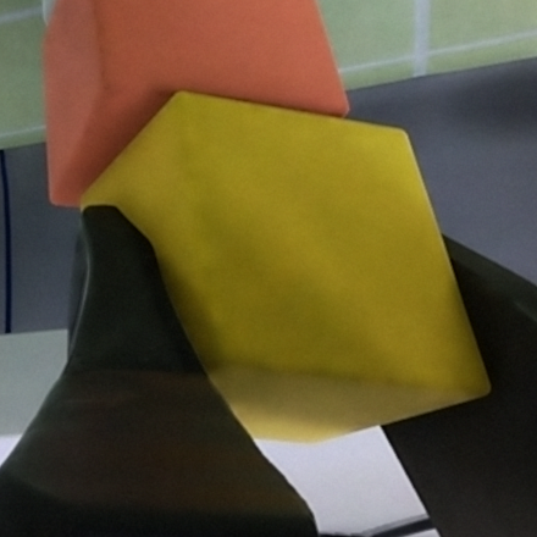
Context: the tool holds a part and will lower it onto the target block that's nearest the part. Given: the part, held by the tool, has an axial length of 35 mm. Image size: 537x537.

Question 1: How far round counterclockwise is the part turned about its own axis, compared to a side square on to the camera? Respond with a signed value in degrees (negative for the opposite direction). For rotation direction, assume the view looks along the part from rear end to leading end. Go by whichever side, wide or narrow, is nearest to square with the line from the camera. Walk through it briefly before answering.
Across its leading end, its midline runs from [121, 147] to [330, 180]
Square to the camera, that would run from [113, 180] to [354, 147]
So it's rolled about 35° clockwise
Final answer: -35
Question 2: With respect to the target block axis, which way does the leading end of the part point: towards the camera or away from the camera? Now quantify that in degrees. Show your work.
If it were straight, the part would be seen about 61° from end-on
It's seen about 63° from end-on
Its rear end leans 63 - 61 = 2° away from the camera, so its leading end points towards the camera
Final answer: towards, 2°
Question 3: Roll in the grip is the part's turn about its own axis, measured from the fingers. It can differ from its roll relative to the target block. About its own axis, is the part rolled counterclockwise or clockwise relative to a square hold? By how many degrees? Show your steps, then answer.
Across its leading end, its midline runs from [121, 147] to [330, 180]
Square in the fingers, that would run from [113, 159] to [343, 169]
So it's rolled about 13° clockwise
Final answer: clockwise, 13°
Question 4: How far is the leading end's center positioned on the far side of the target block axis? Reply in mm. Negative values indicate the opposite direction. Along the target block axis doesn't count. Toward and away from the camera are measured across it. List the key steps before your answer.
Leading end at [228, 164], target block at [185, 164]
Gap along the axis ≈ 1.2 mm
Pushed straight on, it lands at [227, 157]
Its miss has a component of 1.4 px towards the camera
Scale that way ≈ 3.32 px/mm
Offset = 1.4 / 3.32 = 0.4 mm
Final answer: -0.4
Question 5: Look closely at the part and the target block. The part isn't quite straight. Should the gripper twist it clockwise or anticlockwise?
anticlockwise
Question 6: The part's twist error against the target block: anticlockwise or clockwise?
The twist error is clockwise.
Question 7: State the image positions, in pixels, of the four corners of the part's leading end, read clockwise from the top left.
[177, 86], [408, 126], [267, 223], [77, 196]
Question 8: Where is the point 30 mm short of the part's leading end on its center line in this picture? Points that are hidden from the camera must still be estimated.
[268, 371]
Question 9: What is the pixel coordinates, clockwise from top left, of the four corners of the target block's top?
[103, 86], [355, 110], [250, 225], [48, 207]
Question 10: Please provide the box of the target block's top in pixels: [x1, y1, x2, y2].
[48, 86, 355, 225]
